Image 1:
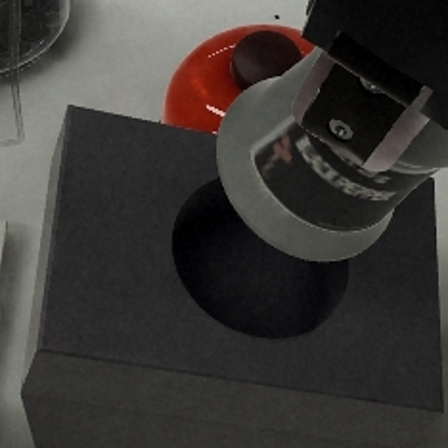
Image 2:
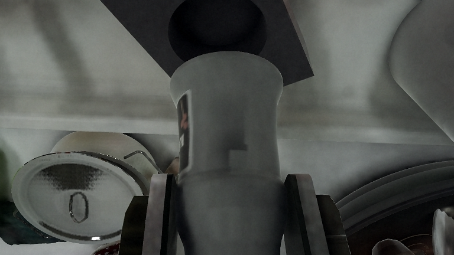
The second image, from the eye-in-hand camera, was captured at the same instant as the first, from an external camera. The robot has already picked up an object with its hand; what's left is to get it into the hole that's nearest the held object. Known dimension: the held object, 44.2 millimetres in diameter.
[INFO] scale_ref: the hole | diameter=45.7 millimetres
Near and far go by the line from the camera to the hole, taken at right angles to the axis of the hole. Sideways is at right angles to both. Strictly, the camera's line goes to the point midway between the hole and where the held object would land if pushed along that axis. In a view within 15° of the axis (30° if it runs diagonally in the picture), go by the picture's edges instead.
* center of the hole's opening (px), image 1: (262, 253)
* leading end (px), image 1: (305, 170)
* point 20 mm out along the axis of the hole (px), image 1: (288, 214)
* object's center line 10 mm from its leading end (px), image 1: (326, 151)
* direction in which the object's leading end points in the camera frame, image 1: [-0.42, 0.34, 0.84]
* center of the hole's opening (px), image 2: (218, 36)
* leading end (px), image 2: (226, 86)
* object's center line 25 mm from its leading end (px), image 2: (228, 144)
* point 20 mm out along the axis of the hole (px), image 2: (218, 66)
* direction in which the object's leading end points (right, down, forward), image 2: [-0.03, -0.89, 0.46]
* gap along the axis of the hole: 34.4 mm
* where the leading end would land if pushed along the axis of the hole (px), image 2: (223, 31)
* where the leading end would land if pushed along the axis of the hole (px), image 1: (259, 240)

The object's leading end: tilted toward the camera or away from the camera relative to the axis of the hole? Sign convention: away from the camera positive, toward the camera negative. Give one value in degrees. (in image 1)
0

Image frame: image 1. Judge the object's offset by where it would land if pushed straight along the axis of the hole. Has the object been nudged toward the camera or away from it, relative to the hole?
Away from it

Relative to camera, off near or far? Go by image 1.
Far

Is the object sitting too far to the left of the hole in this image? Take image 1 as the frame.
Yes

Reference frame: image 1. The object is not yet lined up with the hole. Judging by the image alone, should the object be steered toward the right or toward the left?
Toward the right

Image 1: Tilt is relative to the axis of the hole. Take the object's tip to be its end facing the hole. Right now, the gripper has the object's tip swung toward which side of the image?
Left

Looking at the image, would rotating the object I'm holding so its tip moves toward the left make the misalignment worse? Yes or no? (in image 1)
Yes
